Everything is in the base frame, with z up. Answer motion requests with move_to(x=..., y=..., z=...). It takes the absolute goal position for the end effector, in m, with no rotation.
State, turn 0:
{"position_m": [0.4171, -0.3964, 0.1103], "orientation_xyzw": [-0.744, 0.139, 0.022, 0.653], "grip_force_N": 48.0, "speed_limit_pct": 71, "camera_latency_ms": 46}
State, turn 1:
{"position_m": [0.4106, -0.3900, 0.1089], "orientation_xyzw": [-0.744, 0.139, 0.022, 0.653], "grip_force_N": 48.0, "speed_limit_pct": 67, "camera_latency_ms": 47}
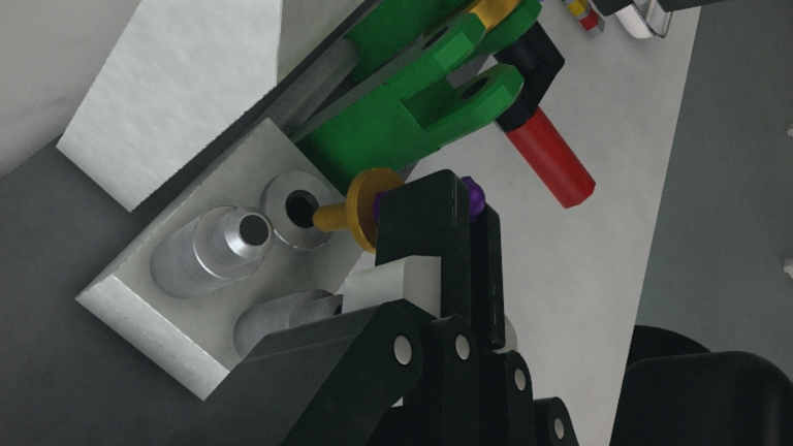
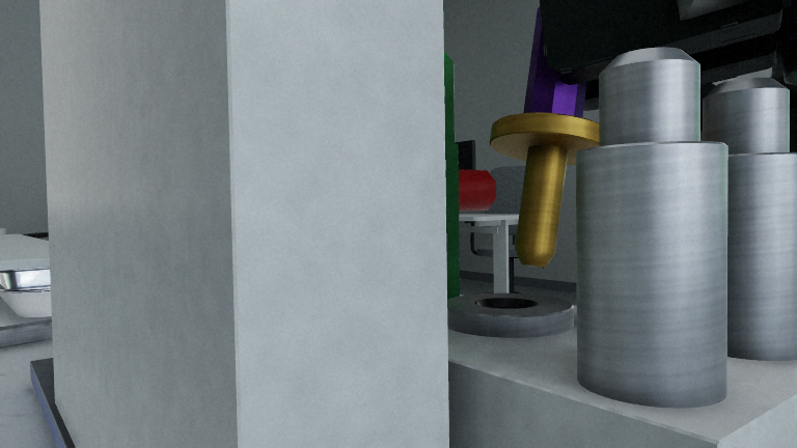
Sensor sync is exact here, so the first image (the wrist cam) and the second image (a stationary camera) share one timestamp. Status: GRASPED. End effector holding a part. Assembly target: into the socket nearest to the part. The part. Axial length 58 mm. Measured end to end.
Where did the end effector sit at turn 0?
[0.4171, -0.3964, 0.1103]

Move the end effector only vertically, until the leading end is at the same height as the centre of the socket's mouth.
move_to(x=0.4106, y=-0.3900, z=0.1015)
